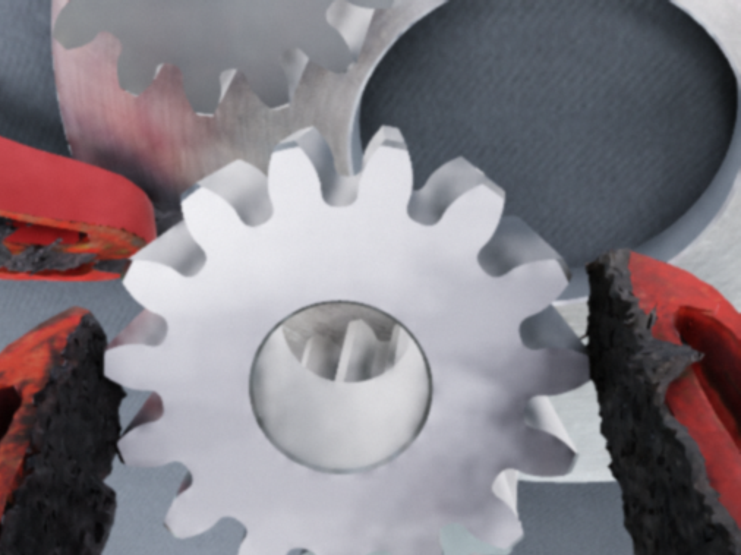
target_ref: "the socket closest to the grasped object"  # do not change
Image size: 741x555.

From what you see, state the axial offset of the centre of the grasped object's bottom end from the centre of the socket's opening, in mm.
35.0 mm
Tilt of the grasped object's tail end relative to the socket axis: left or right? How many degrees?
right, 6 degrees
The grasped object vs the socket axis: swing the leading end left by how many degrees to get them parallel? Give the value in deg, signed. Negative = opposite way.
-6
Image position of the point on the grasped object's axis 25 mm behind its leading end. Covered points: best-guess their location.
(339, 388)
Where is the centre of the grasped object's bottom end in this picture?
(348, 317)
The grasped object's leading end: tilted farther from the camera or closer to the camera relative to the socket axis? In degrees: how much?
farther, 29 degrees
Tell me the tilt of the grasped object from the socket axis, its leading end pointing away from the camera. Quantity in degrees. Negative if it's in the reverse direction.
29
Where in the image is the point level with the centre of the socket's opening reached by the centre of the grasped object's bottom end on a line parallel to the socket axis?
(389, 149)
